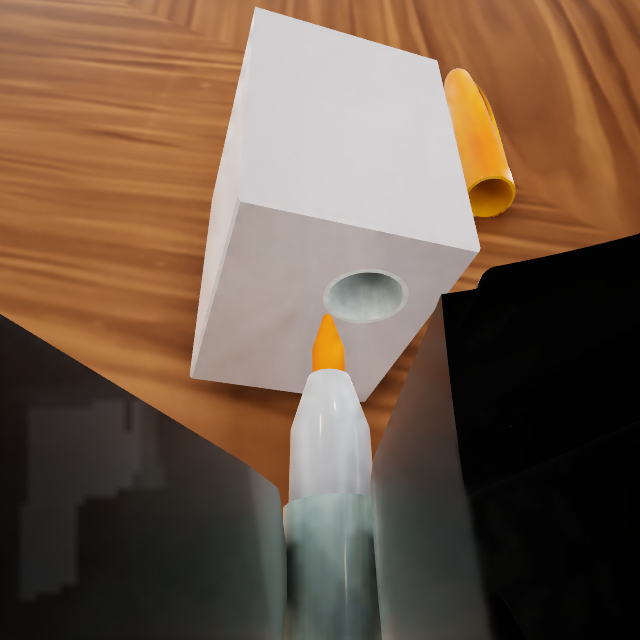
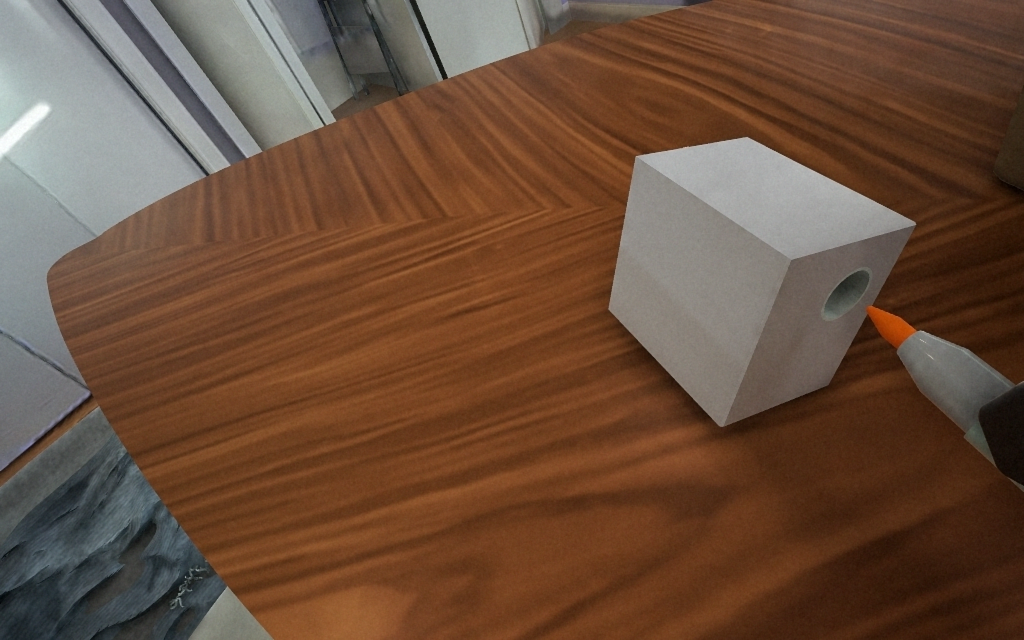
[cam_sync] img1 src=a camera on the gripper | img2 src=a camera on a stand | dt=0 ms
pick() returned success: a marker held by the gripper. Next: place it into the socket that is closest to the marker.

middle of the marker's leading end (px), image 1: x=327, y=313
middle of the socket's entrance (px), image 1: x=365, y=297
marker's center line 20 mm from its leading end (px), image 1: x=329, y=458
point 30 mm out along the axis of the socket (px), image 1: x=379, y=482
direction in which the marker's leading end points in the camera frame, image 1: [-0.01, -0.89, 0.45]
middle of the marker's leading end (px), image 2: x=866, y=306
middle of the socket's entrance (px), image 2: x=846, y=294
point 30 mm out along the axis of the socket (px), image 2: x=989, y=389
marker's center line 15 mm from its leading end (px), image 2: x=936, y=364
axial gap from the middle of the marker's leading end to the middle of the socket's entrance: 8.8 mm
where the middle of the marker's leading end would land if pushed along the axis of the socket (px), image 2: x=829, y=281
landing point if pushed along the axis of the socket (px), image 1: x=326, y=265
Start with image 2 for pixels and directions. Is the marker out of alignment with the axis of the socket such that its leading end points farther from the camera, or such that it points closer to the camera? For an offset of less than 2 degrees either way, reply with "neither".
closer
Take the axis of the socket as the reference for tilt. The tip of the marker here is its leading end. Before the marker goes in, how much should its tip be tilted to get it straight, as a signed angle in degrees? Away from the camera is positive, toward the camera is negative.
+7°
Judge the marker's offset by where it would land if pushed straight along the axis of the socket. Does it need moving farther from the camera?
Yes.
